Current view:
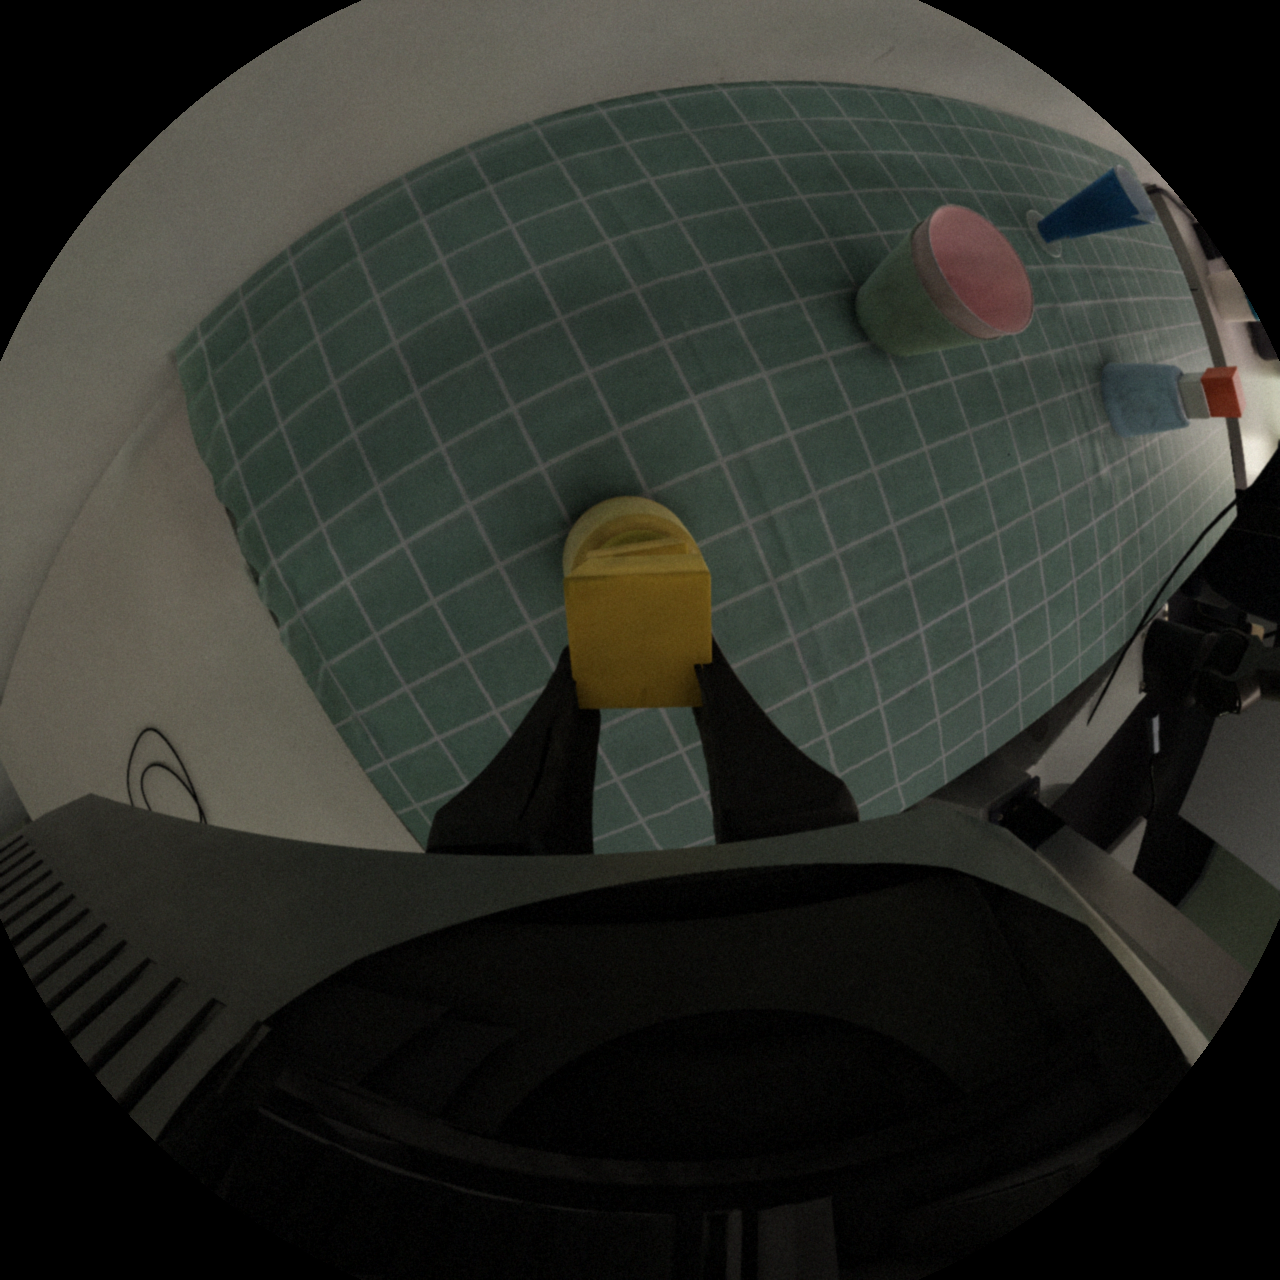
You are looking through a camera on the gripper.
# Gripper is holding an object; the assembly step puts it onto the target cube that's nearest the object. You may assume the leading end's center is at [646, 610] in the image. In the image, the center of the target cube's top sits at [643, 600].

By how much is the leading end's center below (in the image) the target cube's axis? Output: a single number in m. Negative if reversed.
0.0005

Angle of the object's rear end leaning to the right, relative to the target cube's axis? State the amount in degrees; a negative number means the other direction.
-8

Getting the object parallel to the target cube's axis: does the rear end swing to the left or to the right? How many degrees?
right, 8°

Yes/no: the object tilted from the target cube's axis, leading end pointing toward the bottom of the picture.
no

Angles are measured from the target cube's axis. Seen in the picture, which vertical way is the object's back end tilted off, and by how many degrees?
Down, 2°

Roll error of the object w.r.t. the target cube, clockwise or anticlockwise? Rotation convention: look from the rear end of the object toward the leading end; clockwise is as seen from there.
clockwise

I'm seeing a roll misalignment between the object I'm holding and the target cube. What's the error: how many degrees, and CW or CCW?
6° CW

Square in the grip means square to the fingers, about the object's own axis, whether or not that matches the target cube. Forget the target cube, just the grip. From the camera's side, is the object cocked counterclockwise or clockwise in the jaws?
clockwise

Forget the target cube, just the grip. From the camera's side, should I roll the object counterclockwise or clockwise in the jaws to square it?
counterclockwise
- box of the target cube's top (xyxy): [583, 541, 701, 658]
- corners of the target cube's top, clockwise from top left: [583, 559], [687, 541], [701, 640], [601, 658]
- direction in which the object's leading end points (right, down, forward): [0.07, -0.30, 0.95]
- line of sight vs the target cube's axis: 12°

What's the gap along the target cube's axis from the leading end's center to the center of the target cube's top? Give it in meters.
Hard to tell when looking along the axis: probably 0.0000 to 0.0150 m. A side view would settle it.
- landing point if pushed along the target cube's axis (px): [643, 602]
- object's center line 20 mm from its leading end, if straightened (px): [653, 625]
